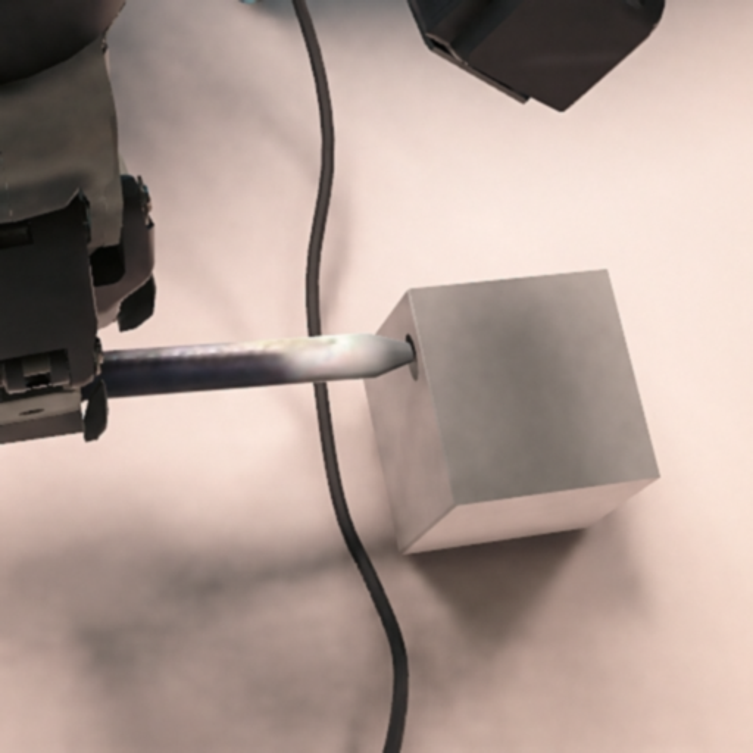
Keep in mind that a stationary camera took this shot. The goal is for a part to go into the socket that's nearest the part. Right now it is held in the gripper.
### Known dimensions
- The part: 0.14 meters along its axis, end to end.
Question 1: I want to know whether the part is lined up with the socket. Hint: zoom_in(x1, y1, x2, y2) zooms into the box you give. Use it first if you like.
zoom_in(240, 230, 480, 470)
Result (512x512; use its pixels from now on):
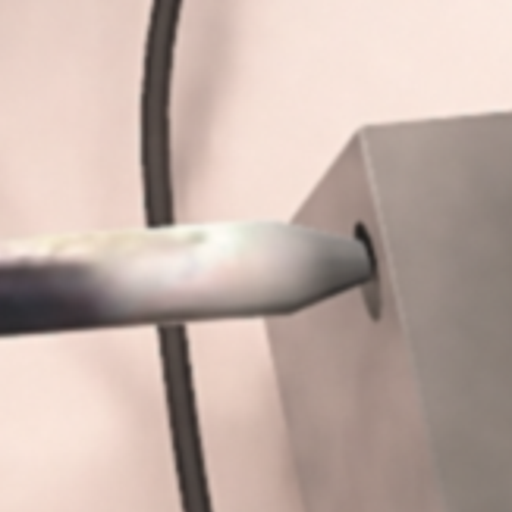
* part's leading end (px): (363, 261)
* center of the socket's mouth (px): (367, 271)
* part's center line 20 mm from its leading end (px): (198, 274)
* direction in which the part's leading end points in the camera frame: [0.91, -0.07, 0.42]
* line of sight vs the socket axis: 71°
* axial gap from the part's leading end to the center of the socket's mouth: 0.25 cm
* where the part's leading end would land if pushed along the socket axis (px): (385, 259)
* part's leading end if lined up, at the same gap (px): (346, 273)
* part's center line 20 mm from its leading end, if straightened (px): (191, 280)
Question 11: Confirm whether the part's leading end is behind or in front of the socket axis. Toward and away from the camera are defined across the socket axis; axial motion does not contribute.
in front
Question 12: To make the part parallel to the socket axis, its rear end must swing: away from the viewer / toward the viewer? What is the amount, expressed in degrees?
away, 7°
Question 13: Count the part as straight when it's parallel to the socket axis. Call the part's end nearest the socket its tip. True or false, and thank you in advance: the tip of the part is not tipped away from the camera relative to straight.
False
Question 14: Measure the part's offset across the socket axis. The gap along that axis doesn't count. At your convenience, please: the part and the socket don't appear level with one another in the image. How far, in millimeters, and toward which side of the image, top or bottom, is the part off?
Toward the top, 1.2 mm
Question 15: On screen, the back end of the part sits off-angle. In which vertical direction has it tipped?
Up
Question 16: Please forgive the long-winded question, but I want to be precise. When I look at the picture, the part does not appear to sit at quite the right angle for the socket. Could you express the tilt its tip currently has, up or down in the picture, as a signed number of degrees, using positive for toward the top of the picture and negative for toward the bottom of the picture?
-2°
